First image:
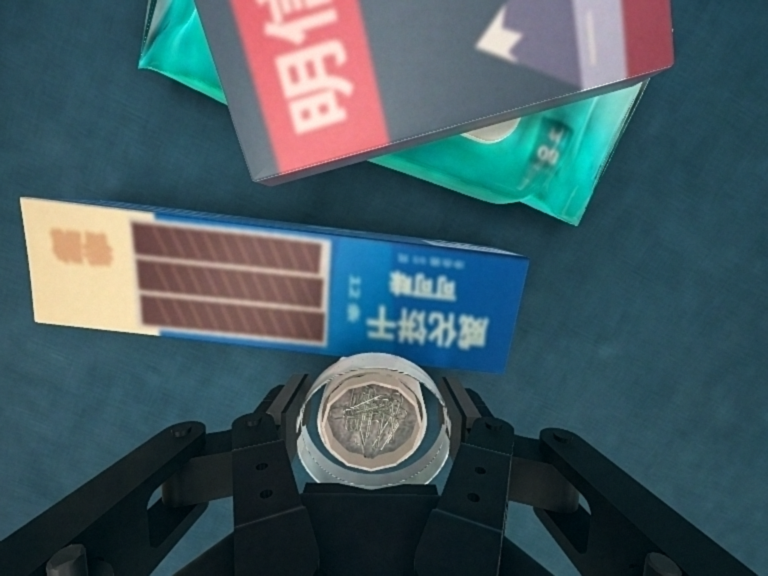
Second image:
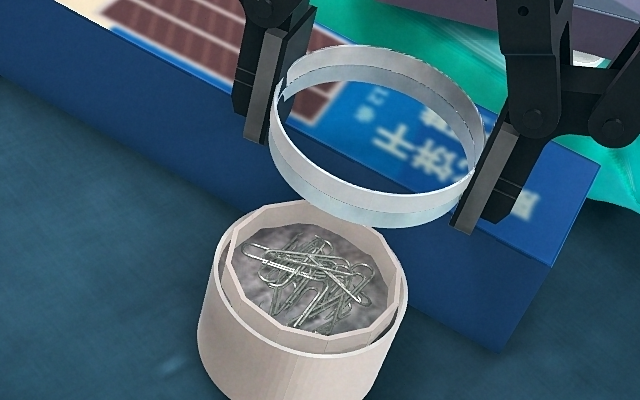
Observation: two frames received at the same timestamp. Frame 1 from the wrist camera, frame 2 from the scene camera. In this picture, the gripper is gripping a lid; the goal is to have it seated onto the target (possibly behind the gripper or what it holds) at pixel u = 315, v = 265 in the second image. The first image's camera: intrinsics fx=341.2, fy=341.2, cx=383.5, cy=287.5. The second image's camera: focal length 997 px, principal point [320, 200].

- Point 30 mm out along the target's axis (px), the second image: [341, 191]
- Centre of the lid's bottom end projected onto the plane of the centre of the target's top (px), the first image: [374, 384]
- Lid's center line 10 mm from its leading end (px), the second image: [378, 123]
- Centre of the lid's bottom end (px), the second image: [369, 149]
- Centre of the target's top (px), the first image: [372, 427]
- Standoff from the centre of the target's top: 26.7 mm
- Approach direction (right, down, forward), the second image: [-0.22, 0.68, 0.70]

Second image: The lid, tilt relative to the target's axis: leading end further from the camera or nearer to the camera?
Further

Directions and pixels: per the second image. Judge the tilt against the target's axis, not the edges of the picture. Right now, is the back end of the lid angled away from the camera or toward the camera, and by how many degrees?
Toward the camera, 2 degrees

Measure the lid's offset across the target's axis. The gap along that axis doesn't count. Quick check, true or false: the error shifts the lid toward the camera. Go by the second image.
False
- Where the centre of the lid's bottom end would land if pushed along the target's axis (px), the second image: [346, 214]
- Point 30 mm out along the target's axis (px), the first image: [371, 472]
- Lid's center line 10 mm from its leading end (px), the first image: [373, 432]
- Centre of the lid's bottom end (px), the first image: [374, 416]

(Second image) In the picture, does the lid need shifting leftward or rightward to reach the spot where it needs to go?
It needs shifting leftward.

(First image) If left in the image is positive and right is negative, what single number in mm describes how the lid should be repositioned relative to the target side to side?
+0.8 mm

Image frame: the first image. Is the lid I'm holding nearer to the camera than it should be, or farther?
It's nearer than it should be.

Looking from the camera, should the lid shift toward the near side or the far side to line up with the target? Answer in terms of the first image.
Far side
